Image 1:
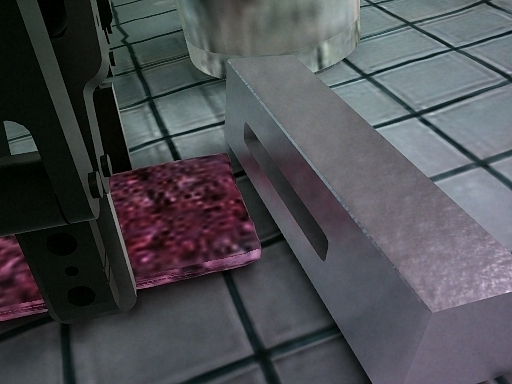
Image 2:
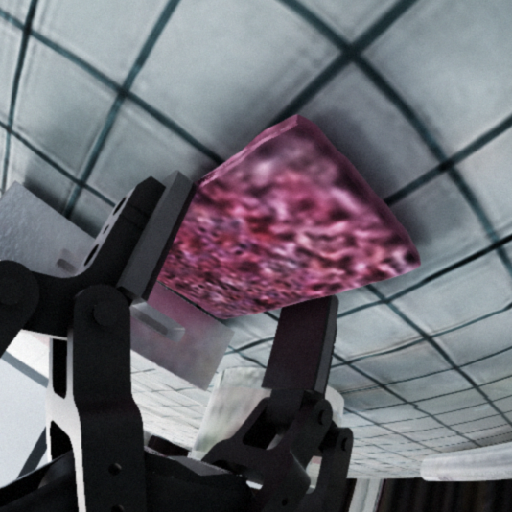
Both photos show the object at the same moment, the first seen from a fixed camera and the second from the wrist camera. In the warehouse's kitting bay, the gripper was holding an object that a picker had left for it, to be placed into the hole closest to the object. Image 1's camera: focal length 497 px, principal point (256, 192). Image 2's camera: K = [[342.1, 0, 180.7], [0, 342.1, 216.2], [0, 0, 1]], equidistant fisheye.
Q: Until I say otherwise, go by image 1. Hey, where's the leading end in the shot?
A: (244, 197)
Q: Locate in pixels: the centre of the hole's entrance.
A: (278, 181)
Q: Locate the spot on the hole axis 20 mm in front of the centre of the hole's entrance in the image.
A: (213, 191)
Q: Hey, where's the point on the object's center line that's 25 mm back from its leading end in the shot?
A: (169, 213)
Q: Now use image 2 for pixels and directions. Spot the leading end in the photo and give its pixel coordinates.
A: (171, 285)
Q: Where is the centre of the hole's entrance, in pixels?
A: (121, 297)
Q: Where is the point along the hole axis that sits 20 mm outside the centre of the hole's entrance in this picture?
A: (133, 293)
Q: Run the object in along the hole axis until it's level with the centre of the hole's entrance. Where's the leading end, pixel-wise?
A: (167, 286)
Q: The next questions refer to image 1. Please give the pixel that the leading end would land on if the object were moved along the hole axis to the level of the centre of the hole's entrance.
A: (257, 195)
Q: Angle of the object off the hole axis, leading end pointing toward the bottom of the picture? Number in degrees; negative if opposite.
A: -3
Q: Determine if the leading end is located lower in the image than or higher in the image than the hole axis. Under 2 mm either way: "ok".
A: lower
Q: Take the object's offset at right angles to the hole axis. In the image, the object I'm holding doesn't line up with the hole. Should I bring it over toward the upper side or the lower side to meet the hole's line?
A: upper
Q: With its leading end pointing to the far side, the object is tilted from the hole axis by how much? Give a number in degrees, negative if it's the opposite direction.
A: -12
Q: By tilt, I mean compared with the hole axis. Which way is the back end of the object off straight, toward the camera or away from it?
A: Away from the camera, by 12°.
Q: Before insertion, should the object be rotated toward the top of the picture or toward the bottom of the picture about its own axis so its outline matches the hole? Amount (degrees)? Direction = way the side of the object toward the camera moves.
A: 4 degrees down
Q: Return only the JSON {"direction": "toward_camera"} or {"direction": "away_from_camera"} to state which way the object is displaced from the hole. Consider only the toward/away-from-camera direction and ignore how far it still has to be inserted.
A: {"direction": "away_from_camera"}
